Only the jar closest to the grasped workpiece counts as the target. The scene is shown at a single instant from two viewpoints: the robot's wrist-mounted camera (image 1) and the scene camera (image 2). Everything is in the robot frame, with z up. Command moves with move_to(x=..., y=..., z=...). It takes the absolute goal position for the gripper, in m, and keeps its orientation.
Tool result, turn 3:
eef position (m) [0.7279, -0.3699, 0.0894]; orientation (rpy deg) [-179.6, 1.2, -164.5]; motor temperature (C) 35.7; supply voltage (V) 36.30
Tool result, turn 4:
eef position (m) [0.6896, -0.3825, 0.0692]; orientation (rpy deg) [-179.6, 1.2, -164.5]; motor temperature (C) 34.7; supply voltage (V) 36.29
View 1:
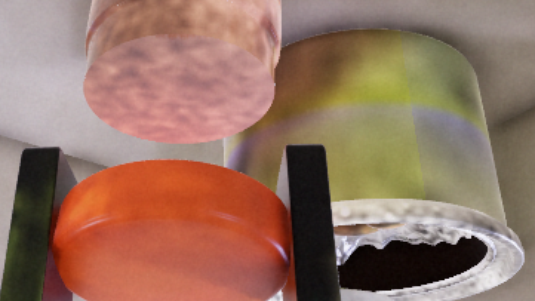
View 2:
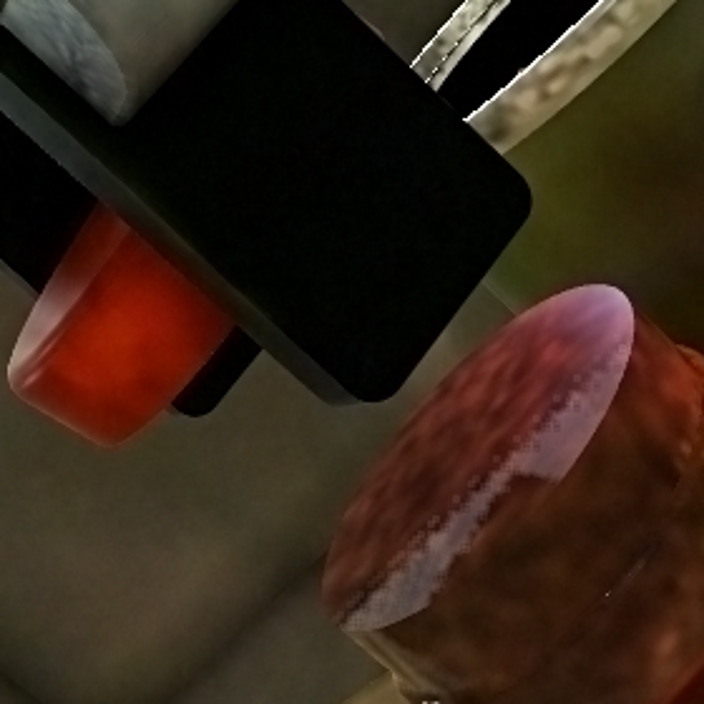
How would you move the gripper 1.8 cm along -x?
move_to(x=0.6716, y=-0.3825, z=0.0692)
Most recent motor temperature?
34.7 C
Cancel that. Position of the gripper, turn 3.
[0.7279, -0.3699, 0.0894]
